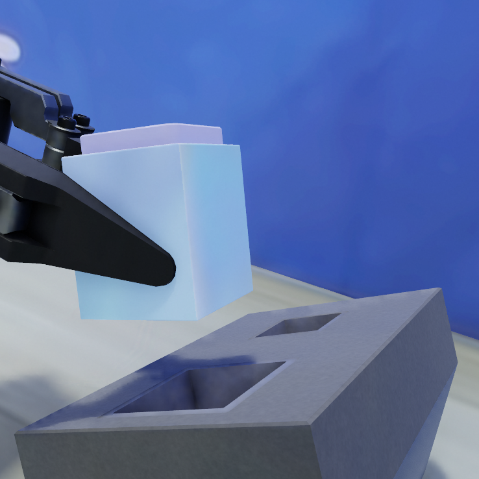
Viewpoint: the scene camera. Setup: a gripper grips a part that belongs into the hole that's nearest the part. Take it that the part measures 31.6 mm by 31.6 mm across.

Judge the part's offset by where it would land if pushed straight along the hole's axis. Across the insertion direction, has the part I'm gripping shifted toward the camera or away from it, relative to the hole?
It has shifted toward the camera.

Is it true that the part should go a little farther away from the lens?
Yes

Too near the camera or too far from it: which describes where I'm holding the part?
Too near the camera.

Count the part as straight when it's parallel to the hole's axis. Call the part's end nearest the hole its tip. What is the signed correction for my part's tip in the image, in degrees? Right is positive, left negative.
6.8°

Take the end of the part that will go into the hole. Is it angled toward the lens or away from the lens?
Away from the lens

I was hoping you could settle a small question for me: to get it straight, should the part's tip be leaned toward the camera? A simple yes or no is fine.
Yes

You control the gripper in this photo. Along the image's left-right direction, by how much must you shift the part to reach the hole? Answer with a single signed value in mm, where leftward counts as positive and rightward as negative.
-3.1 mm

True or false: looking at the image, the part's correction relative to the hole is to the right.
True
